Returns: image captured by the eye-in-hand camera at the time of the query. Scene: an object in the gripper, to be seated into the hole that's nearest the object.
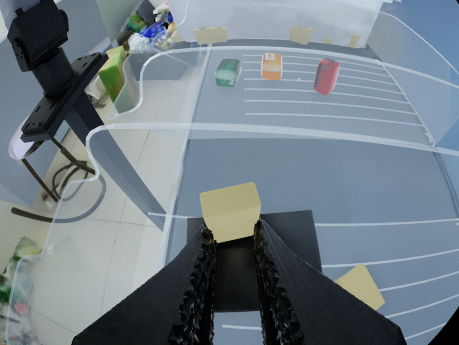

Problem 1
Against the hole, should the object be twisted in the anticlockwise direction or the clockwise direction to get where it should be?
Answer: clockwise

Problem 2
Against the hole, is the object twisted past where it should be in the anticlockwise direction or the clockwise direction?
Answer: anticlockwise

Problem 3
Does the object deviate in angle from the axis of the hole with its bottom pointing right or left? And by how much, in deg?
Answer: left, 1°

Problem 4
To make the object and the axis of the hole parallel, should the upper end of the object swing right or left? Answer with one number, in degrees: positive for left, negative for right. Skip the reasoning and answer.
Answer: 1

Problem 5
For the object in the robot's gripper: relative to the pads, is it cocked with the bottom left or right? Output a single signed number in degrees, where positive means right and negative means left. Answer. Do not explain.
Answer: 1

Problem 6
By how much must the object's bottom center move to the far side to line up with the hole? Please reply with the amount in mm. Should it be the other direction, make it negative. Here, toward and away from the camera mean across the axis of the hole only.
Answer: -2.0

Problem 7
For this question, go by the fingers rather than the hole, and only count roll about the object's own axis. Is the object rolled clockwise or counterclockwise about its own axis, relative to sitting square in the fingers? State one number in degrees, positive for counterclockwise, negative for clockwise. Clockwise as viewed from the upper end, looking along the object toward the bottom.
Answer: 11

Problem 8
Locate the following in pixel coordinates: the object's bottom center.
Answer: x=233, y=229

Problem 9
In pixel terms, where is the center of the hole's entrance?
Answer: x=235, y=235

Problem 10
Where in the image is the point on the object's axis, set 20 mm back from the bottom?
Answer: x=231, y=212

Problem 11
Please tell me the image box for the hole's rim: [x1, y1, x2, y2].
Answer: [212, 222, 259, 249]

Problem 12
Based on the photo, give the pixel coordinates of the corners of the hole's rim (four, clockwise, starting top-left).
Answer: x=212, y=224, x=257, y=222, x=259, y=246, x=212, y=249

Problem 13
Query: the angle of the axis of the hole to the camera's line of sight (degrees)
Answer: 17°

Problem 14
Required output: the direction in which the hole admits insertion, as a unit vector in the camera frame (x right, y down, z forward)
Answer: [0.07, 0.55, 0.83]

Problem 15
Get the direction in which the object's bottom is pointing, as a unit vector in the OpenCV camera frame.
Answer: [0.05, 0.56, 0.83]

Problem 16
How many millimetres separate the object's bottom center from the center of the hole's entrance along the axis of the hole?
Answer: 4.6 mm

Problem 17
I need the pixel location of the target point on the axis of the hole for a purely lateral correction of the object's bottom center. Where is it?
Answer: x=234, y=233

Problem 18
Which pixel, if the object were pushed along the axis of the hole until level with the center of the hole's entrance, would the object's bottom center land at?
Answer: x=233, y=232

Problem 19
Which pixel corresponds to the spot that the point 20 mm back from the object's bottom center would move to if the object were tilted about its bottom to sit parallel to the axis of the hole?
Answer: x=230, y=213
